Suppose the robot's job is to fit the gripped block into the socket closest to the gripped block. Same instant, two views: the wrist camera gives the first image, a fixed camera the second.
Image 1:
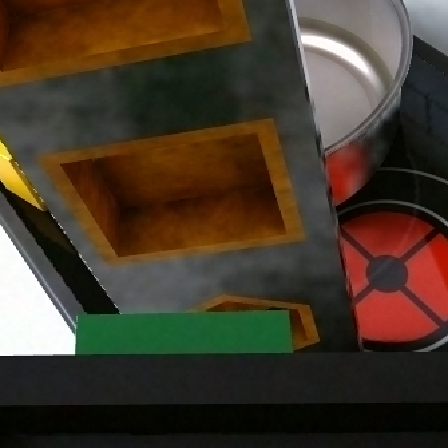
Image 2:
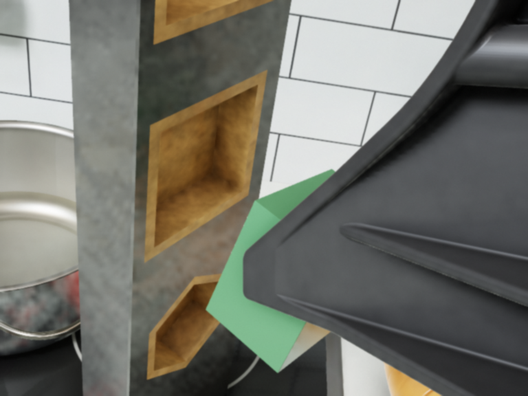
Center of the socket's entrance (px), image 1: (180, 201)
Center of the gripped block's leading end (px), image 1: (184, 342)
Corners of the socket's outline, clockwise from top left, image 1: (59, 164), (256, 132), (287, 234), (118, 257)
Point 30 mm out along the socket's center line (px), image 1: (182, 339)
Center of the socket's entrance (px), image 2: (206, 165)
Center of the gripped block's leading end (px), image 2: (270, 237)
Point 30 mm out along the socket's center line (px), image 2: (289, 214)
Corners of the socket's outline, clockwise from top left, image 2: (160, 132), (258, 84), (242, 191), (154, 247)
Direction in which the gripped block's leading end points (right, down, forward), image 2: [-0.74, -0.57, 0.36]
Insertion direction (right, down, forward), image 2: [-0.78, -0.46, 0.43]
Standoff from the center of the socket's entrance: 26.5 mm
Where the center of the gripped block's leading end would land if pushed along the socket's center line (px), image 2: (199, 193)
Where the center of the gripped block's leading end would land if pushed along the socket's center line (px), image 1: (182, 224)

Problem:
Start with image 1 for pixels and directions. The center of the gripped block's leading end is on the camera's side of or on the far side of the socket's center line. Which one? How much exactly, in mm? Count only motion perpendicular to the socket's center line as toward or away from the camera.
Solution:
Far side, 9.3 mm

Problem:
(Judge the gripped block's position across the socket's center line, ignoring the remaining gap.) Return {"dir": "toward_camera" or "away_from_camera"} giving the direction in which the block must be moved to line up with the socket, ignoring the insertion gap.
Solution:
{"dir": "toward_camera"}

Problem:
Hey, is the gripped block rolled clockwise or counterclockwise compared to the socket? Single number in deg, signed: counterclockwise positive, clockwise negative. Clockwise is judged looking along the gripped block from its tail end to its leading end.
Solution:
-12

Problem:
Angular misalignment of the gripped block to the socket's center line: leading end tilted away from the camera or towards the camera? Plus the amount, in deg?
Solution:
Towards, 7°

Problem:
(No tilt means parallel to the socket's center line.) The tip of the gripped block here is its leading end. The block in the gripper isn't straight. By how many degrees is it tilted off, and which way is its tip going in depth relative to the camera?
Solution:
7°, tip toward the camera

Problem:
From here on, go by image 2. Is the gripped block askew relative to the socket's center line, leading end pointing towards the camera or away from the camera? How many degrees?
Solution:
Towards, 4°

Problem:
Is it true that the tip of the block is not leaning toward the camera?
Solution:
No
